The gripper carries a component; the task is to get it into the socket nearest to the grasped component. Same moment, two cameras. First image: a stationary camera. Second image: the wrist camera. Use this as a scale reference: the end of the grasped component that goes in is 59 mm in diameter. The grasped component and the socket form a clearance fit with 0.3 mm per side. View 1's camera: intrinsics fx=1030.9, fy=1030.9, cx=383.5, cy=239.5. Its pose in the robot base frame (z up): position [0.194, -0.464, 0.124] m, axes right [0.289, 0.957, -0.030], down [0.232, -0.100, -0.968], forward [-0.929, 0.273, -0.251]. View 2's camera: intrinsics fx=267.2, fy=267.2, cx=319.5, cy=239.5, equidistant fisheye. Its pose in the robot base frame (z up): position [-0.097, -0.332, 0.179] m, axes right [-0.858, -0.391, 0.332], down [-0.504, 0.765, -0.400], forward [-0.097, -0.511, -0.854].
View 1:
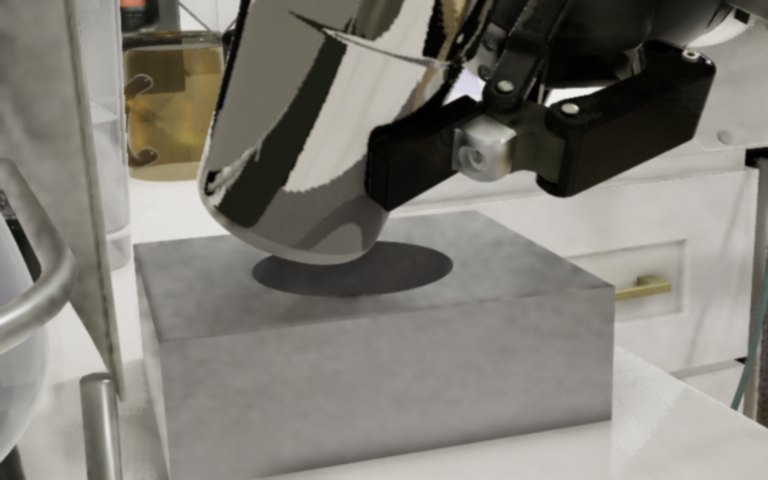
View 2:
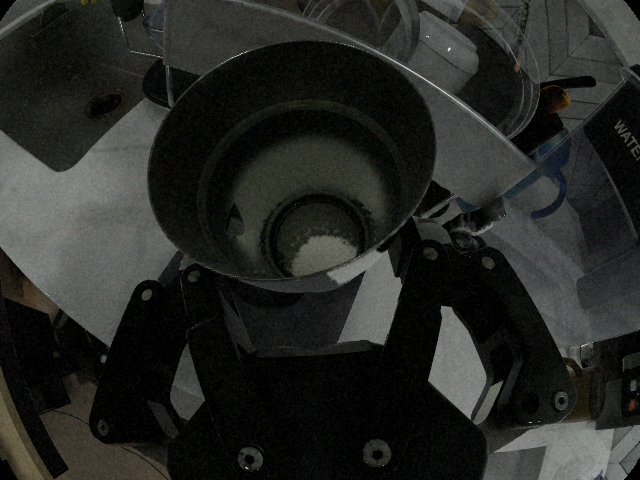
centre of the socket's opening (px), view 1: (352, 266)
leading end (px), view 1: (283, 219)
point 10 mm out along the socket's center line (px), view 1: (351, 233)
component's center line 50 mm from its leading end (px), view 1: (338, 72)
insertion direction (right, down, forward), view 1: [0.03, 0.97, 0.25]
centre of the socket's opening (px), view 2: (270, 255)
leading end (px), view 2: (317, 241)
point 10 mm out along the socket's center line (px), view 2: (273, 248)
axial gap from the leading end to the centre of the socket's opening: 12 mm
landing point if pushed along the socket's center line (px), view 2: (310, 249)
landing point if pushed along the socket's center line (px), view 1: (285, 256)
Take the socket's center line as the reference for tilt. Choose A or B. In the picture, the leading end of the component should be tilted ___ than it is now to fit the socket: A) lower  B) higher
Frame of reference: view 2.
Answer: A
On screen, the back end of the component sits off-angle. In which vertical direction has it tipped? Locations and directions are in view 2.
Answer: Down
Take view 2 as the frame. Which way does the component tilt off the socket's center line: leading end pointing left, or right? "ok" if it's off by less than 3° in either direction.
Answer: right
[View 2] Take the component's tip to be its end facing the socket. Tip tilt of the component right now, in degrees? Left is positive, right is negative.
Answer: -23.7°
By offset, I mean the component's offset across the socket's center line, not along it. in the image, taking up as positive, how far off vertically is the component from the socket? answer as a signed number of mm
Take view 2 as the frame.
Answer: +7 mm
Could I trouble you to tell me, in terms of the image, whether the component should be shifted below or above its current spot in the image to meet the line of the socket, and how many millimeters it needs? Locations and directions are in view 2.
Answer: Below, 7 mm
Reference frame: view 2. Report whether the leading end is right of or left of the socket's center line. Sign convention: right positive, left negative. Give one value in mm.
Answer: 24
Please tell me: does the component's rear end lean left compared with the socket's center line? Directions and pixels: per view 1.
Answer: no
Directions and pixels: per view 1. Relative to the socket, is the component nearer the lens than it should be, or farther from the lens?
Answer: Farther
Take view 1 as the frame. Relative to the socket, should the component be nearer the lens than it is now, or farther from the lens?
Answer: Nearer
